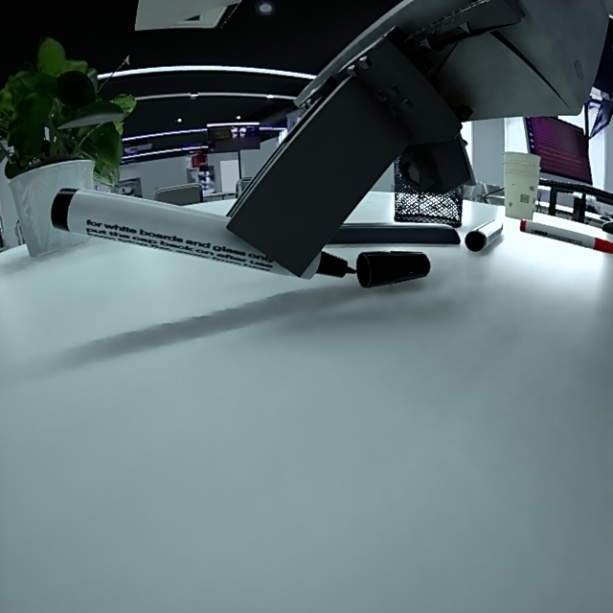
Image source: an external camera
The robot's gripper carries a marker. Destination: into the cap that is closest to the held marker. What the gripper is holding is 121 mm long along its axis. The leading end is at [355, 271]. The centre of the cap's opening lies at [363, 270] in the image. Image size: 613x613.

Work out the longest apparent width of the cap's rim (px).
31 px

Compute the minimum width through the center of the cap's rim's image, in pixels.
13 px

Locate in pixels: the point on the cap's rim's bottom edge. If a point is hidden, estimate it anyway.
[364, 286]

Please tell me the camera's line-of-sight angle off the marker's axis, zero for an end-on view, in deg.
60°

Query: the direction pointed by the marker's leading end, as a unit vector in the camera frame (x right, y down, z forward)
[0.91, 0.17, 0.38]

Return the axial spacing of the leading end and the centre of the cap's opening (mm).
3.9 mm

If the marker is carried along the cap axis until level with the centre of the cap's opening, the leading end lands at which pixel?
[363, 270]

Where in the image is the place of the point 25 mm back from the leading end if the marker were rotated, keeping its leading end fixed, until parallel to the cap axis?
[297, 278]

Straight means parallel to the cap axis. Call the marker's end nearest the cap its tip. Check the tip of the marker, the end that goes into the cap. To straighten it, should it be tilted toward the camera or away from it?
Toward the camera

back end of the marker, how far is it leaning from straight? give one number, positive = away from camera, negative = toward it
-9°

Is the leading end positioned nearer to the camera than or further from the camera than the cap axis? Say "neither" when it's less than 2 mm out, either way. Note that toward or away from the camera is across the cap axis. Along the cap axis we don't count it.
neither

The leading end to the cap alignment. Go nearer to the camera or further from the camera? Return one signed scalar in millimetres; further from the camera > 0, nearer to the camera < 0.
0.3
